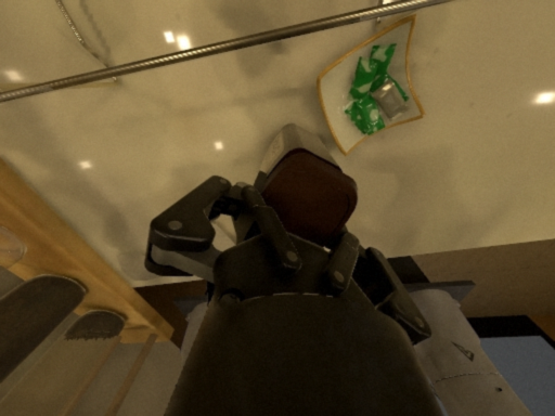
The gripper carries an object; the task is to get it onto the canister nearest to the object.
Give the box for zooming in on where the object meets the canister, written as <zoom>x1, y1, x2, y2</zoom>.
<zoom>190, 120, 380, 310</zoom>
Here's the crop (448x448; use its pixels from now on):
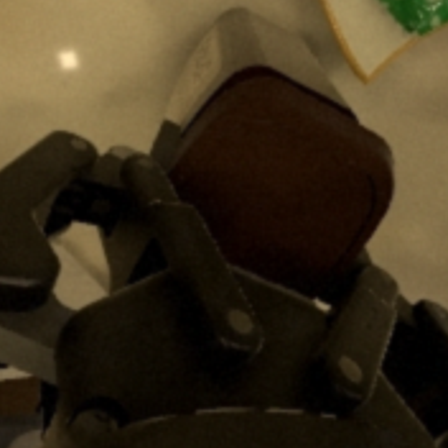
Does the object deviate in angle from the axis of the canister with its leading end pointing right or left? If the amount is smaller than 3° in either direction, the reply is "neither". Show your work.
Leading end at x=247, y=221
10 mm back along its center line: x=246, y=240
If it were straight, that would be at x=250, y=240
The difference has a component of 3.6 px left
At about 2.98 px/mm, that's 3.6 / 2.98 = 1.2 mm
Its rear end leans asin(1.2 / 10) = 7° that way, so its leading end points right
Final answer: right
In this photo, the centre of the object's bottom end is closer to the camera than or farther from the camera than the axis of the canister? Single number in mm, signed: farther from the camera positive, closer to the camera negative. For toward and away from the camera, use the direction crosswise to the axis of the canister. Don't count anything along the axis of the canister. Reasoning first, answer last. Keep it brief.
Leading end at x=247, y=221, canister at x=243, y=192
Gap along the axis ≈ 18.2 mm
Pushed straight on, it lands at x=243, y=193
Its miss has a component of 1.2 px farther from the camera
Scale that way ≈ 2.14 px/mm
Offset = 1.2 / 2.14 = 0.6 mm
Final answer: 0.6
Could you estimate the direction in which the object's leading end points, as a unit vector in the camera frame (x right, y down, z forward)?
[0.12, -0.59, 0.80]
